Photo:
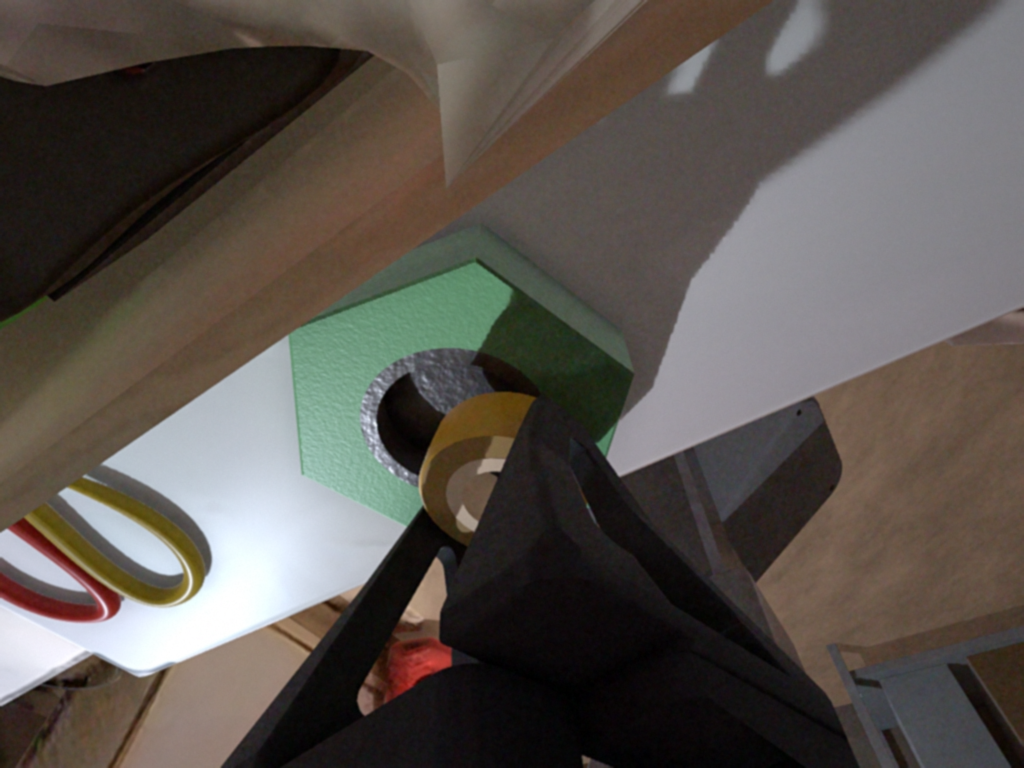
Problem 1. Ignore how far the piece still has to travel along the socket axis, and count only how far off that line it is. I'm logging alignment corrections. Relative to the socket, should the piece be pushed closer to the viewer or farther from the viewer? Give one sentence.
It should be pushed closer to the viewer.
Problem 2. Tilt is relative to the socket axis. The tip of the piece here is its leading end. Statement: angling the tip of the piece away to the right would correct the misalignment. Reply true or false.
false
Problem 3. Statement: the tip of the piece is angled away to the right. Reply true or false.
true
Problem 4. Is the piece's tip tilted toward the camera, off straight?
No.
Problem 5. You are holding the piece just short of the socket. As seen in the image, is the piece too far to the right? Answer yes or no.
Yes
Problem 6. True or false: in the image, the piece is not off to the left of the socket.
True
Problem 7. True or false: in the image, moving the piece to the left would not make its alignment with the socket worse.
True
